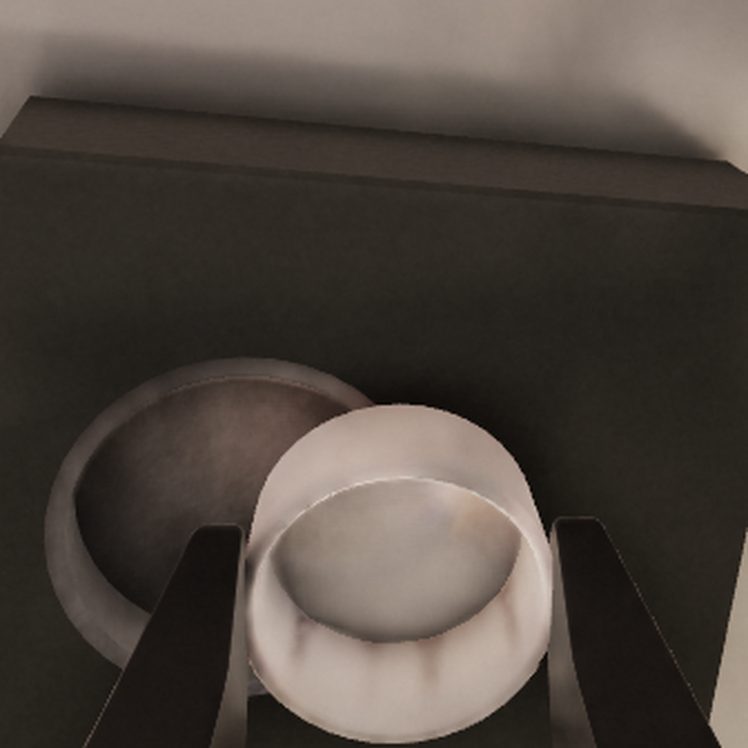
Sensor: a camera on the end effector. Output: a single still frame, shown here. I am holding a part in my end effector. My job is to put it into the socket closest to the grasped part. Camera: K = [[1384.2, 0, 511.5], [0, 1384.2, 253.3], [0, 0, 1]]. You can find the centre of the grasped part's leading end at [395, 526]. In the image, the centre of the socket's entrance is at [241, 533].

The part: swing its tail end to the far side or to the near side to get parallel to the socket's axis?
Near side

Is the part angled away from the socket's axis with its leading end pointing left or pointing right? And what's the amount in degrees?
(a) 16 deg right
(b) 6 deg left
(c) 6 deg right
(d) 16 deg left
c

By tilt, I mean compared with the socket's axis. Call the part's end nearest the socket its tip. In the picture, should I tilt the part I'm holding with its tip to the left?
Yes
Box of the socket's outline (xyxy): [64, 375, 409, 680]
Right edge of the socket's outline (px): [408, 503]
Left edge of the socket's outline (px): [67, 564]
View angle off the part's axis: 30 deg
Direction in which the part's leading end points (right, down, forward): [-0.11, -0.33, 0.94]
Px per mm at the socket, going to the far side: 9.2
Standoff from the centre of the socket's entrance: 2.7 mm
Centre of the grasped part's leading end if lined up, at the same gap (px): [242, 546]
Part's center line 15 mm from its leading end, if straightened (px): [416, 607]
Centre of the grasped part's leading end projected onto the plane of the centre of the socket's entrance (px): [392, 513]
